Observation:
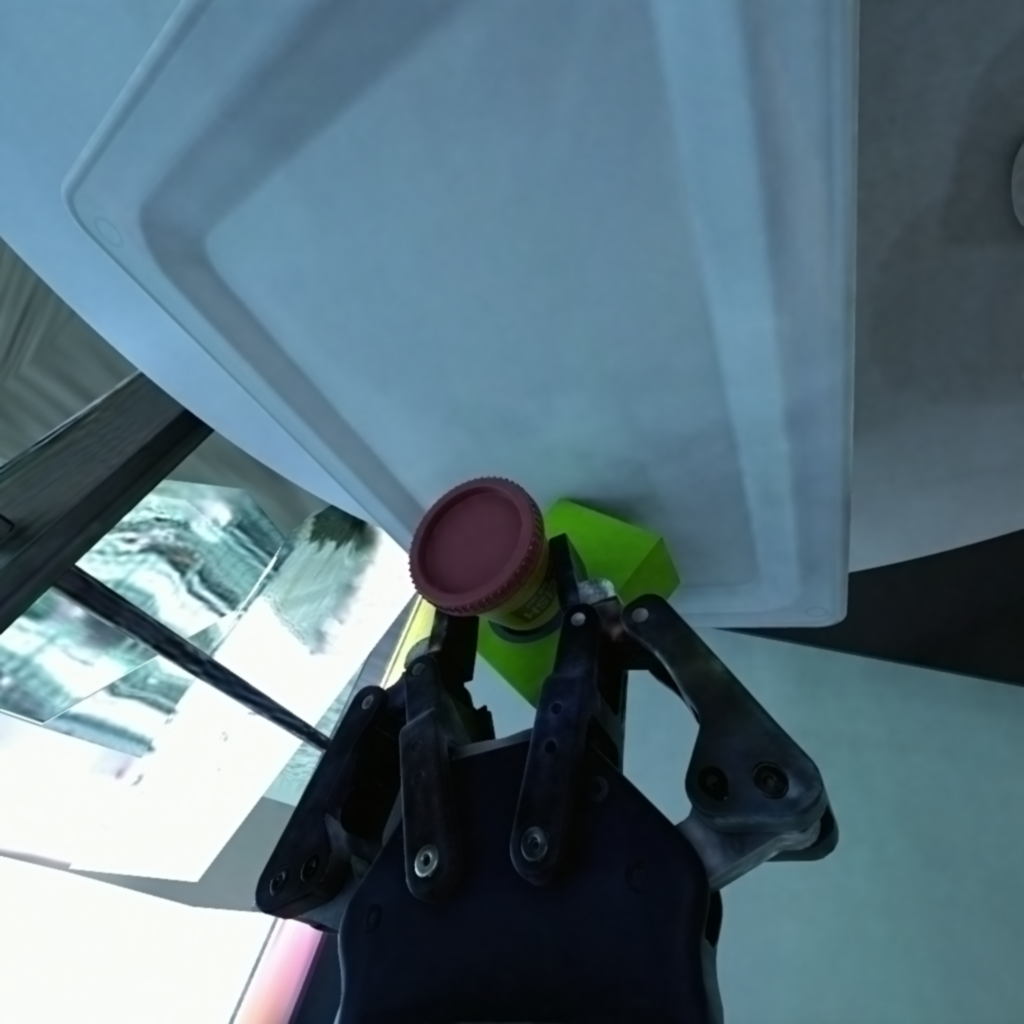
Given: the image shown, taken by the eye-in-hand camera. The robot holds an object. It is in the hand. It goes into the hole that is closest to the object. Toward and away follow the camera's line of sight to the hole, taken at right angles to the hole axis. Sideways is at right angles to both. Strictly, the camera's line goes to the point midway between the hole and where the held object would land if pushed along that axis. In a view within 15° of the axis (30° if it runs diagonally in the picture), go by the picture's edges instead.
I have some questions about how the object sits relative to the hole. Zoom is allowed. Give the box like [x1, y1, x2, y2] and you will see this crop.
[380, 440, 650, 710]
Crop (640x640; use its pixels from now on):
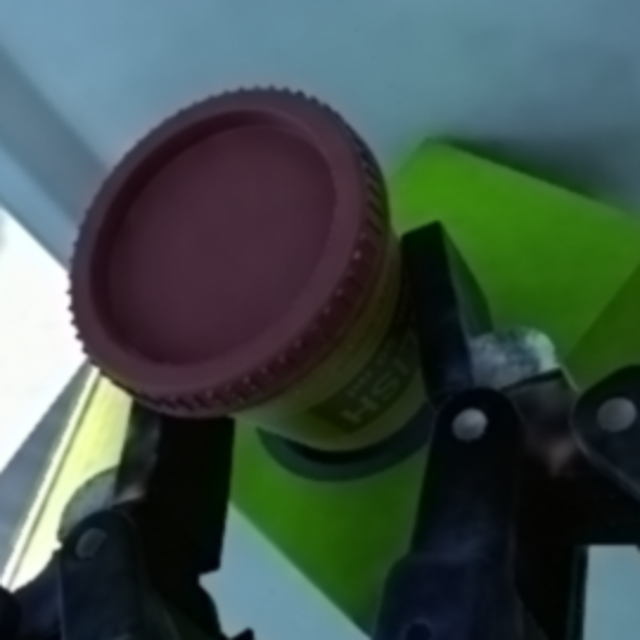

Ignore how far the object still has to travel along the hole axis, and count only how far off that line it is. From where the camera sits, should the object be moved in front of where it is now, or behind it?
behind

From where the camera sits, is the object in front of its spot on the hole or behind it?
in front

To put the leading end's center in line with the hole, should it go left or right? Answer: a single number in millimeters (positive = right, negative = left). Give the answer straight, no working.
-0.2

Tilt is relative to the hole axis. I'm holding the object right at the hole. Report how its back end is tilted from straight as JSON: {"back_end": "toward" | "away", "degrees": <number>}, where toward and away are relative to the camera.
{"back_end": "toward", "degrees": 11}

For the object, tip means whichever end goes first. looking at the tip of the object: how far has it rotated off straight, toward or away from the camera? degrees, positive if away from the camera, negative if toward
+11°

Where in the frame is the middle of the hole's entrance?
(359, 367)

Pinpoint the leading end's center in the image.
(350, 353)

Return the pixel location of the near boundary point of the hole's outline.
(413, 434)

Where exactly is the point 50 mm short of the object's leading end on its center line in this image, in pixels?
(210, 231)

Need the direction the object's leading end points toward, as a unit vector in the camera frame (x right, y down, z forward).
[0.44, 0.49, 0.75]

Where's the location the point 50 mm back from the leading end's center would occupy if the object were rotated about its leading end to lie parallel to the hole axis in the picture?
(208, 177)

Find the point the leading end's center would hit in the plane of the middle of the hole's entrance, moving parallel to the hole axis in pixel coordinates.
(388, 401)
